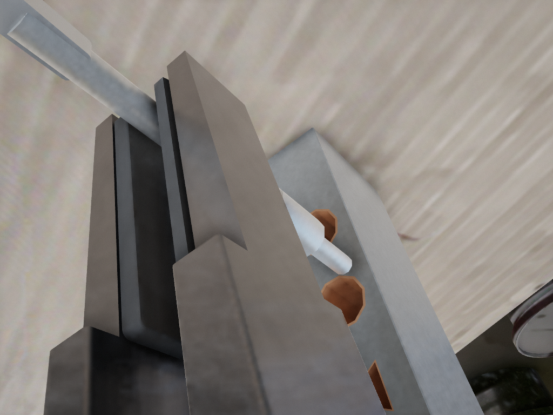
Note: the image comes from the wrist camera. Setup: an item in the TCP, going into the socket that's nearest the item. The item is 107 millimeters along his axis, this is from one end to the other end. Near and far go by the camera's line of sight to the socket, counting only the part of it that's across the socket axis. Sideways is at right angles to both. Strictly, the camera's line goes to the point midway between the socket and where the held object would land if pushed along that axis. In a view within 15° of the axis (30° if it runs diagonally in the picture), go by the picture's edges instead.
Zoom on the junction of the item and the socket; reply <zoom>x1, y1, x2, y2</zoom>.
<zoom>260, 200, 420, 360</zoom>
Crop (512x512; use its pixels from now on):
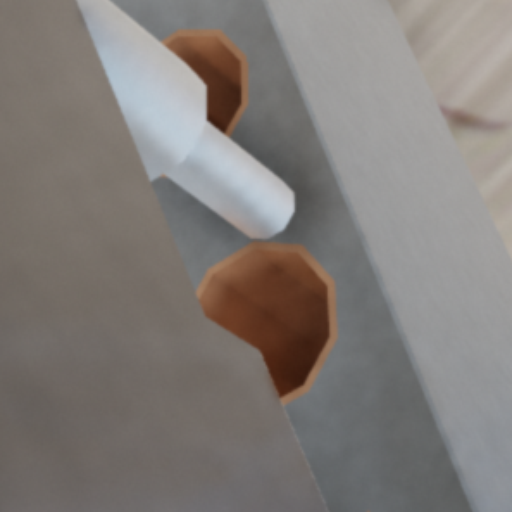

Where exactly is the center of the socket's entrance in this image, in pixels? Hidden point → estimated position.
[256, 327]

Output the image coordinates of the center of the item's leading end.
[266, 209]

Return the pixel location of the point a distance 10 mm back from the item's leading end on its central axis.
[193, 152]

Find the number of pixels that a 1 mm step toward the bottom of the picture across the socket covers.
13.3

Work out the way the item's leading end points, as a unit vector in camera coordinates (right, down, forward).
[0.59, 0.46, 0.66]

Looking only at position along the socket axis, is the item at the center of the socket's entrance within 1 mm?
No

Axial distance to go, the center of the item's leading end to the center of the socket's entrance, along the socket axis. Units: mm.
6.8 mm

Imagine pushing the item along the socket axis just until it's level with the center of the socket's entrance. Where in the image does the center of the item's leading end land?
[312, 244]

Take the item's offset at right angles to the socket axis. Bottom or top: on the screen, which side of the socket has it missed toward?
top

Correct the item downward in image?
Yes
